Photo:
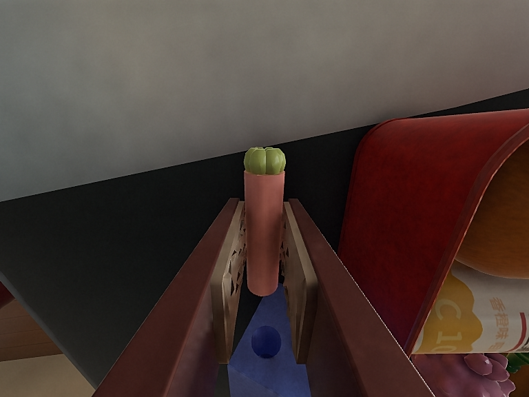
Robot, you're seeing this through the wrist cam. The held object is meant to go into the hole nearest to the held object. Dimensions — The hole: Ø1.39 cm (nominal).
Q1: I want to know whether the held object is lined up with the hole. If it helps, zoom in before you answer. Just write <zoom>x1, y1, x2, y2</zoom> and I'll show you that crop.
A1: <zoom>110, 160, 340, 390</zoom>
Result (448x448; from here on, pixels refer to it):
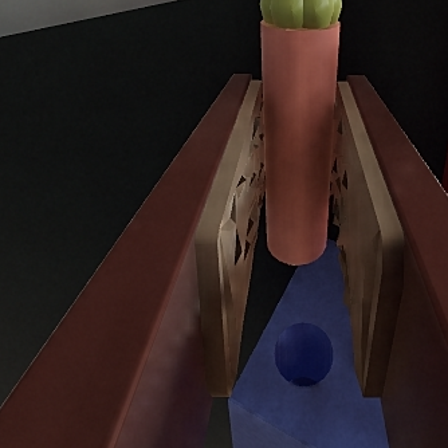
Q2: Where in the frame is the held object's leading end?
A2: (296, 245)
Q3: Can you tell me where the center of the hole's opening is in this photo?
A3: (303, 352)
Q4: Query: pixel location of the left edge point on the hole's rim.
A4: (274, 351)
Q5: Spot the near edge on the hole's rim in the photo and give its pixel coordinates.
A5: (303, 386)
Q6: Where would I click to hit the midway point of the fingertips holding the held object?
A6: (298, 131)
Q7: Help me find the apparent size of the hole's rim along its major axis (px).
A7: 64 px
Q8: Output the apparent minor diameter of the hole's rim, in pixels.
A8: 59 px
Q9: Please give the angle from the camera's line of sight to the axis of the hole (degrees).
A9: 31.6 deg
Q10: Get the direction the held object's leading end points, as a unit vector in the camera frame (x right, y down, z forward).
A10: [-0.02, 0.94, 0.34]
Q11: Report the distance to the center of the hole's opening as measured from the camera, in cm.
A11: 10.7 cm
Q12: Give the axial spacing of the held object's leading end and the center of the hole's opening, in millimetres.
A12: 31.0 mm
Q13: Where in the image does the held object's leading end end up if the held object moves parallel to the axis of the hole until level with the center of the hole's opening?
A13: (296, 343)
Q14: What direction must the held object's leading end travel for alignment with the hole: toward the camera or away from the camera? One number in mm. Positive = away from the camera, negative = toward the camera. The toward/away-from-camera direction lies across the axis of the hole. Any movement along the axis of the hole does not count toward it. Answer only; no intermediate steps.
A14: -1.9
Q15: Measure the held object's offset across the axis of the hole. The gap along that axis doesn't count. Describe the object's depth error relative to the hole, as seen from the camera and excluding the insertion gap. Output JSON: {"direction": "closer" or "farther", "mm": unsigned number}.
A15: {"direction": "farther", "mm": 1.9}
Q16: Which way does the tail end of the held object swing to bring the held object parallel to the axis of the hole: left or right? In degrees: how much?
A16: left, 0.7 deg
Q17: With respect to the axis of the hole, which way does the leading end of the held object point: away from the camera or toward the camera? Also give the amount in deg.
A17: toward, 0.2 deg
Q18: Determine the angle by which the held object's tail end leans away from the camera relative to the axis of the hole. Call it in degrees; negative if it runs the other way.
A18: +0.2
